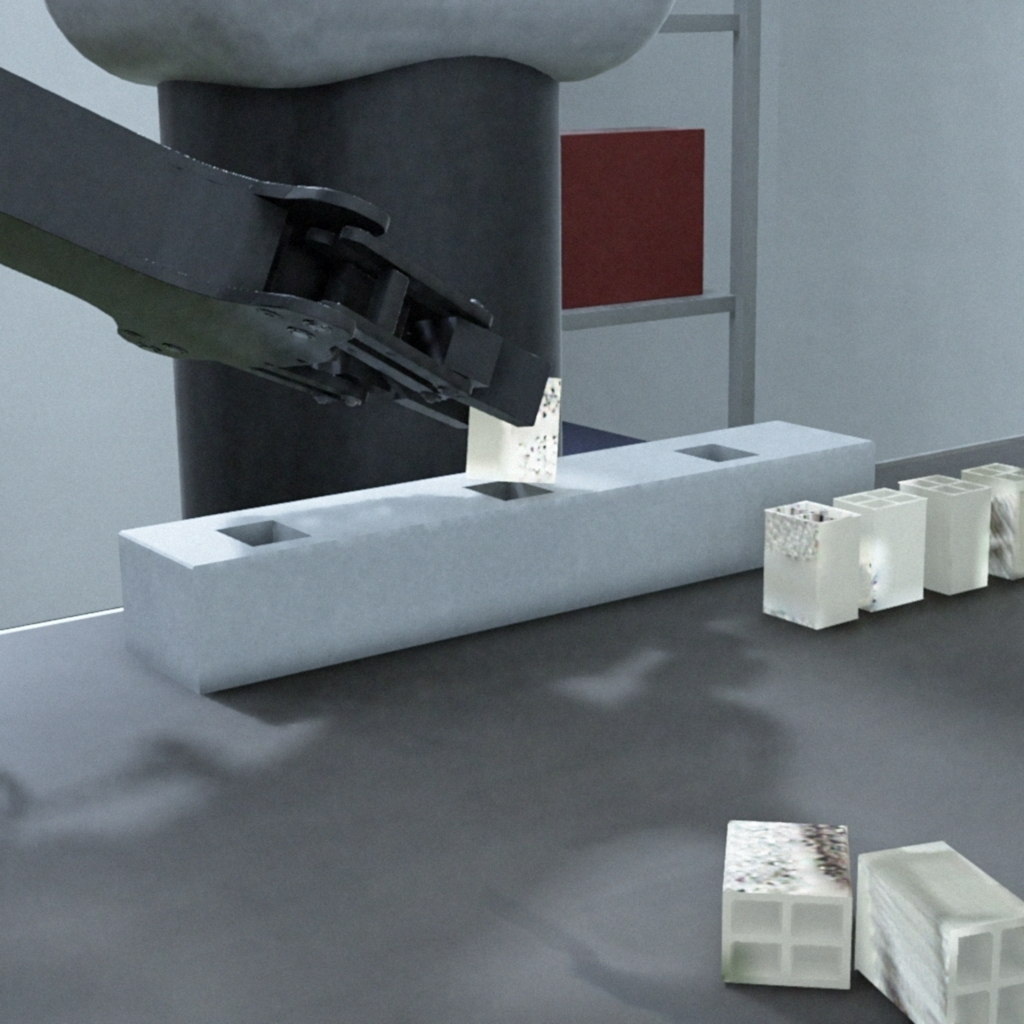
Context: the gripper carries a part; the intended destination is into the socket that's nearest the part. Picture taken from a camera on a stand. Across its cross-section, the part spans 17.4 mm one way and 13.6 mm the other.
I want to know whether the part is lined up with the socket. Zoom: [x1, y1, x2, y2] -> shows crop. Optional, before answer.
[440, 360, 630, 550]
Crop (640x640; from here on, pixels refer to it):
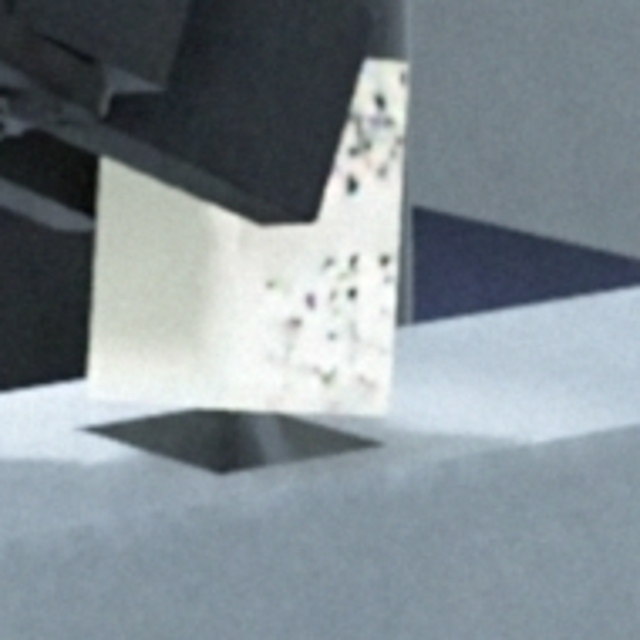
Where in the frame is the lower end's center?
[237, 406]
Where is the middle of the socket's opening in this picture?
[229, 436]
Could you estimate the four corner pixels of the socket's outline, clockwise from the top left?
[71, 428], [237, 399], [390, 444], [220, 475]
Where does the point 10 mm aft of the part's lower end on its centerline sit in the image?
[245, 261]
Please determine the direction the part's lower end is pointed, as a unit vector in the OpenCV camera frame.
[-0.06, 1.00, 0.03]
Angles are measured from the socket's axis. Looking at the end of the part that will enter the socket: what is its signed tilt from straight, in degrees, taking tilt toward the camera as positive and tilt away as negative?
12°
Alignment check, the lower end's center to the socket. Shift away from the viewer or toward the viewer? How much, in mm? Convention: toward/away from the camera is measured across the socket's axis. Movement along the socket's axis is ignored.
1.6 mm away
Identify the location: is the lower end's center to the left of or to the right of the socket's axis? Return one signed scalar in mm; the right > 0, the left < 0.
0.6
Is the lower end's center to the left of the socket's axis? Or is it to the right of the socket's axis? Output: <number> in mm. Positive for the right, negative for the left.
0.6
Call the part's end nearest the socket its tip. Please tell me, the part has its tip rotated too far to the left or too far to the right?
Too far to the left.
